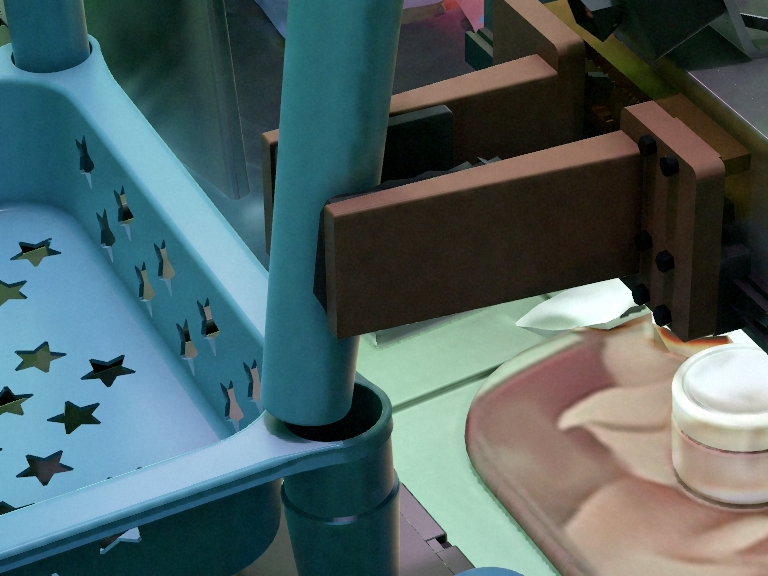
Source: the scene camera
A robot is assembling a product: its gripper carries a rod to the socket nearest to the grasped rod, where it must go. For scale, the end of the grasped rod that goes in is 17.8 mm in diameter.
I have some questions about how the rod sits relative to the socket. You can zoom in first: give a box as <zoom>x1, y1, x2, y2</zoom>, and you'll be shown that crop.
<zoom>90, 140, 460, 510</zoom>
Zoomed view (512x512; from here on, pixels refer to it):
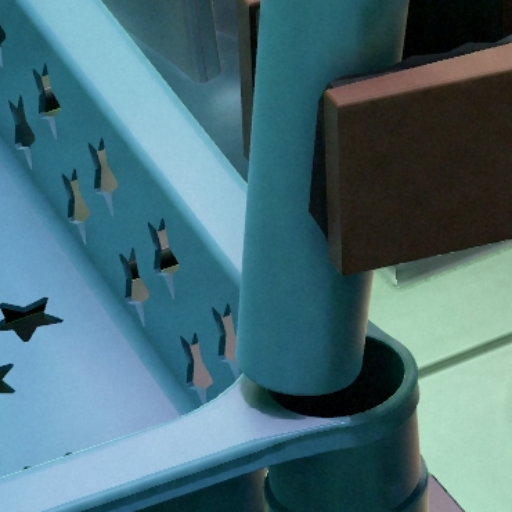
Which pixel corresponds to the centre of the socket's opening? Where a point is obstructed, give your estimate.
(334, 374)
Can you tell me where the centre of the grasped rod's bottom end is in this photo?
(297, 367)
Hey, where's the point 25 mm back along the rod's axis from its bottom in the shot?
(313, 211)
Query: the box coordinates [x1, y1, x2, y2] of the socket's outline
[265, 332, 403, 416]
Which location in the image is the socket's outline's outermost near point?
(339, 416)
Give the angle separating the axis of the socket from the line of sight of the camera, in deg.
53
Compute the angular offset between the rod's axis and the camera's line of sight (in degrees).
58
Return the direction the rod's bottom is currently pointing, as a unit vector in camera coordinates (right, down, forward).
[-0.10, 0.87, 0.49]
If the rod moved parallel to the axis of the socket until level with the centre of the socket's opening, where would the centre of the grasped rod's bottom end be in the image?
(299, 382)
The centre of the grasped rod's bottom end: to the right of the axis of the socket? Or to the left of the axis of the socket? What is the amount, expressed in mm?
5.0 mm left
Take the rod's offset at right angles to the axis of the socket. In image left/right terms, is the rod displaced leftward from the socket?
Yes
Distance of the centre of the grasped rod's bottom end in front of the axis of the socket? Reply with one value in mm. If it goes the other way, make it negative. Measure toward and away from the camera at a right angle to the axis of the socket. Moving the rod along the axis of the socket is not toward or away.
1.1
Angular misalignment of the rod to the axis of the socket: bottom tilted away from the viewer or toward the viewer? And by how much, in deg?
4° toward
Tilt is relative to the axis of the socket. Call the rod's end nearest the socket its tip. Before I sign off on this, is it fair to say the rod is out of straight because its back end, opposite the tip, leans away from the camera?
Yes
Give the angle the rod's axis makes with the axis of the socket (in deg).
11
